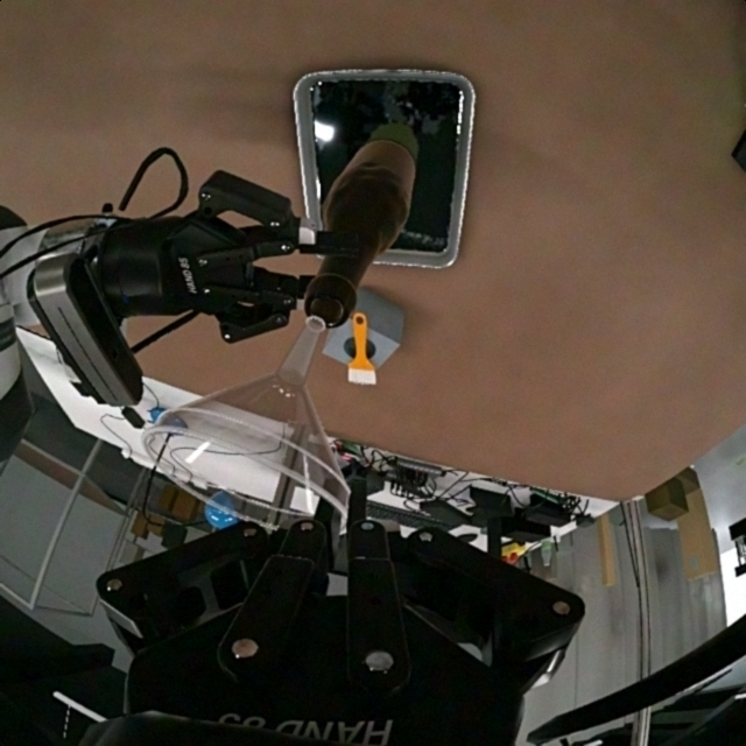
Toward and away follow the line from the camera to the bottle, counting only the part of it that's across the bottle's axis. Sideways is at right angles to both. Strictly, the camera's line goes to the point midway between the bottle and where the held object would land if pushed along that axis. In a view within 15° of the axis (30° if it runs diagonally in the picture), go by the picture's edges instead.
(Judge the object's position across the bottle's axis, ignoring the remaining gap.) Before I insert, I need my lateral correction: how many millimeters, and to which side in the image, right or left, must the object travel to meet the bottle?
3.1 mm, right
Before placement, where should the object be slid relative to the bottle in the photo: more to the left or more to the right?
It should be slid more to the right.
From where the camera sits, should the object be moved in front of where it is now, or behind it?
in front
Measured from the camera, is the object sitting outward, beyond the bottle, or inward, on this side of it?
Outward
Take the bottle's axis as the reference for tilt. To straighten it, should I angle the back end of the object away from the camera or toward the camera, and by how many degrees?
Toward the camera, 2 degrees
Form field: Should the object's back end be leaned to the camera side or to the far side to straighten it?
The back end should be leaned 2° to the camera side.
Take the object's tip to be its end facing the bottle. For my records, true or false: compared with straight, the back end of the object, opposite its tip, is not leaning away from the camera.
False
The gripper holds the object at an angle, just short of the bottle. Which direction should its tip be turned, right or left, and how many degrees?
Left, 4 degrees
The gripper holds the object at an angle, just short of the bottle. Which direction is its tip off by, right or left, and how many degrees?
Right, 4 degrees
